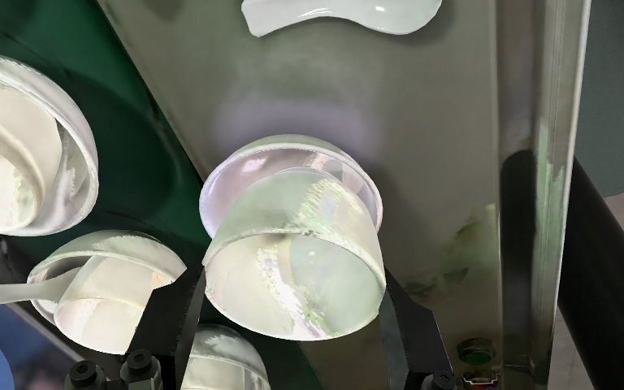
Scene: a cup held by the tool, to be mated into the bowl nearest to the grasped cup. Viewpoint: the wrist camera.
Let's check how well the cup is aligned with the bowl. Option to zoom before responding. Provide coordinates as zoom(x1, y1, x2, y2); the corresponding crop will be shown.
zoom(140, 40, 490, 390)
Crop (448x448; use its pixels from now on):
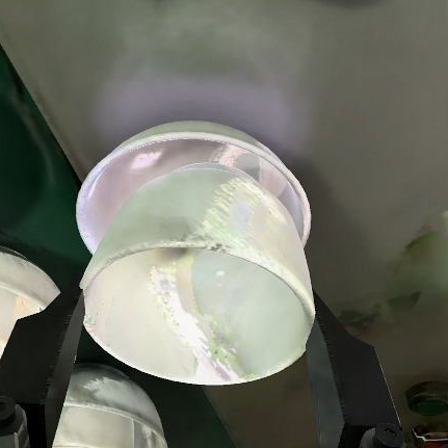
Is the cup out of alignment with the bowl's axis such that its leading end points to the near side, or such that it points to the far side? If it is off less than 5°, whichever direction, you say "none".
none
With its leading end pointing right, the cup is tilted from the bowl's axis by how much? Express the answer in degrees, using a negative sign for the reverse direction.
4
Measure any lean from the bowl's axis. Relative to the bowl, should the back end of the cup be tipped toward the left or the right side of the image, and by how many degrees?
Toward the right side, 4 degrees
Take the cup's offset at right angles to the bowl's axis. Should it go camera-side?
No.
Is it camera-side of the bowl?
Yes.
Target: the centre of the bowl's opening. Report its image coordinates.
(193, 228)
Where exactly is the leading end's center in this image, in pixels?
(211, 207)
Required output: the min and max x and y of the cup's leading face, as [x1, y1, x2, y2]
[153, 161, 270, 246]
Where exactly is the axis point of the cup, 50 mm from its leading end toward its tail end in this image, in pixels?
(194, 323)
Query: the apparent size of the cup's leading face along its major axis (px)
118 px
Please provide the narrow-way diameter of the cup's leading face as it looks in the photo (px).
84 px
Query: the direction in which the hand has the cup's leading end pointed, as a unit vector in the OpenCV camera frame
[0.09, -0.68, 0.73]
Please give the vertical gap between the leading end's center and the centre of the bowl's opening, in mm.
4.0 mm
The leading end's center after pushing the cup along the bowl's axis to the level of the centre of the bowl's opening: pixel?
(212, 199)
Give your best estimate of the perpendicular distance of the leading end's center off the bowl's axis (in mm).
16.6 mm
